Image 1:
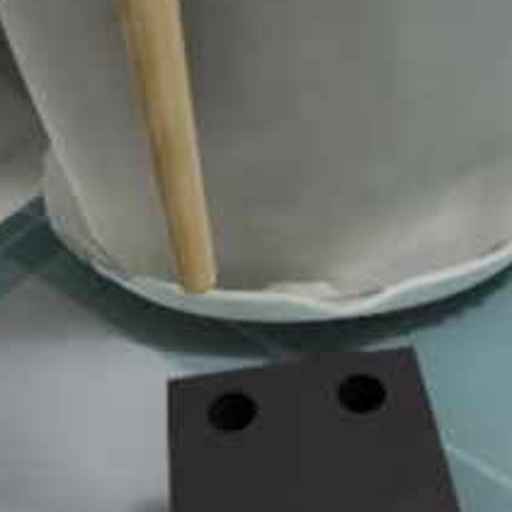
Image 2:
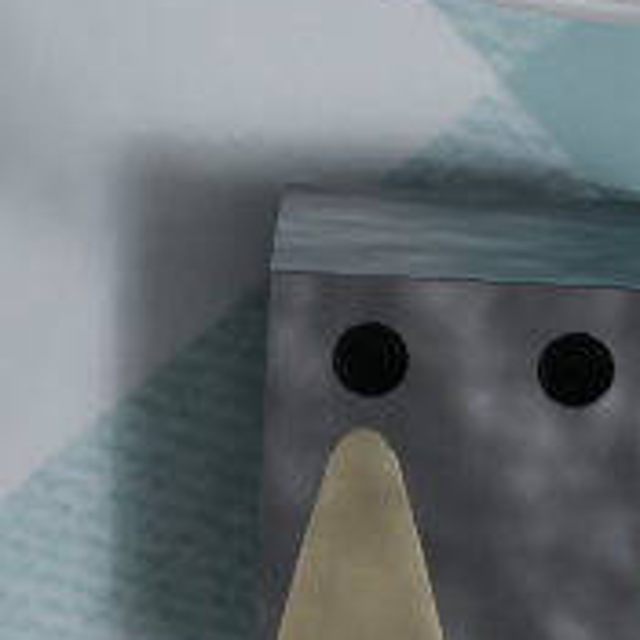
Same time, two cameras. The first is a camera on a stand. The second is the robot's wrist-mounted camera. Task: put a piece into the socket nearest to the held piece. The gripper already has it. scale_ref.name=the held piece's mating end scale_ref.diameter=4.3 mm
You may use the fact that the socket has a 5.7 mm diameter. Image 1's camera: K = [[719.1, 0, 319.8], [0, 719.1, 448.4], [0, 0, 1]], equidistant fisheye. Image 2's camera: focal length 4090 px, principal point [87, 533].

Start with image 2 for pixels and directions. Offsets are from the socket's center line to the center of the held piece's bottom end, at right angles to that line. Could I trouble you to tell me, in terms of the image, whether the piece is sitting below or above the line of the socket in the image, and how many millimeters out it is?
Below, 1.5 mm
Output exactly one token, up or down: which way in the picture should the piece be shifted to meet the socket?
up
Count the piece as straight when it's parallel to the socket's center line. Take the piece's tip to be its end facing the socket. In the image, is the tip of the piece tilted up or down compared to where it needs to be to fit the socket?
down
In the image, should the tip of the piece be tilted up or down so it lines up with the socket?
up
